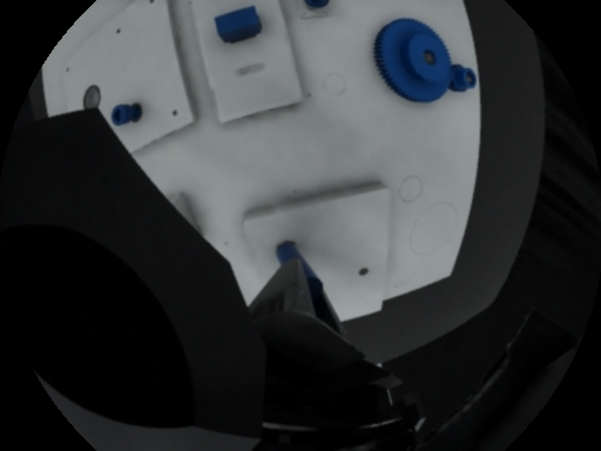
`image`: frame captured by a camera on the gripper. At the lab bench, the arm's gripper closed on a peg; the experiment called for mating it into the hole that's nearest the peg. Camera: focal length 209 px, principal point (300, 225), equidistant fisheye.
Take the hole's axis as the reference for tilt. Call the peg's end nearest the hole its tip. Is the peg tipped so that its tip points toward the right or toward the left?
Its tip points toward the left.

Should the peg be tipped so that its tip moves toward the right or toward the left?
Its tip should move toward the right.

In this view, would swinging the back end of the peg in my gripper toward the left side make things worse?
No

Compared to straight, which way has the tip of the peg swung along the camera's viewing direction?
Away from the camera
